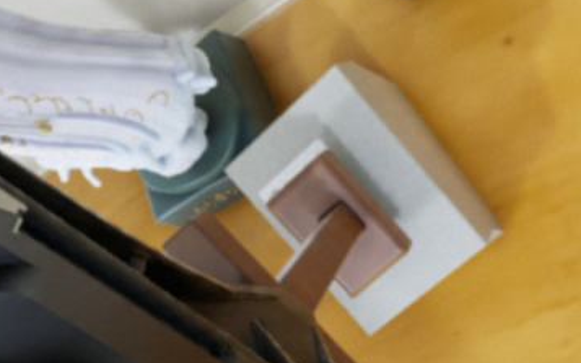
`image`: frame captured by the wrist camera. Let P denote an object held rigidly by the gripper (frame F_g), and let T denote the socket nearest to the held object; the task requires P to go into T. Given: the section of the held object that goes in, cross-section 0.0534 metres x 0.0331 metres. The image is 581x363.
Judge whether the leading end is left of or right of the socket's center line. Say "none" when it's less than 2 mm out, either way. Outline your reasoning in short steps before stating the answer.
Leading end at (343, 220), socket at (333, 219)
Gap along the axis ≈ 25.8 mm
Pushed straight in, it lands at (358, 206)
Its miss has a component of 25.5 px right
Scale that way ≈ 2.13 px/mm
Offset = 25.5 / 2.13 = 12.0 mm
=> right

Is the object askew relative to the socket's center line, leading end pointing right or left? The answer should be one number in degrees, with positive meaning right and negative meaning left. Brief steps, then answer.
Leading end at (343, 220)
50 mm back along its center line: (316, 253)
If it were straight, that would be at (305, 253)
The difference has a component of 11.1 px right
At about 2.64 px/mm, that's 11.1 / 2.64 = 4.2 mm
Its rear end leans asin(4.2 / 50) = 5° that way, so its leading end points left
=> -5

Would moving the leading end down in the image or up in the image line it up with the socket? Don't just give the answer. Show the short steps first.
Leading end at (343, 220), socket at (333, 219)
Gap along the axis ≈ 25.8 mm
Pushed straight in, it lands at (358, 206)
Its miss has a component of 13.8 px up in the image
Scale that way ≈ 2.15 px/mm
Offset = 13.8 / 2.15 = 6.4 mm
=> down
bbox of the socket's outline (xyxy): [266, 148, 401, 287]
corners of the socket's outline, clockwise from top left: (266, 197), (320, 148), (401, 242), (346, 287)
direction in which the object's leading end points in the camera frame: [0.09, -0.29, 0.95]
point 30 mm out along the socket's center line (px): (313, 236)
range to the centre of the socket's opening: 37.4 cm
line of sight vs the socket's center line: 22°
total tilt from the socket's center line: 5°
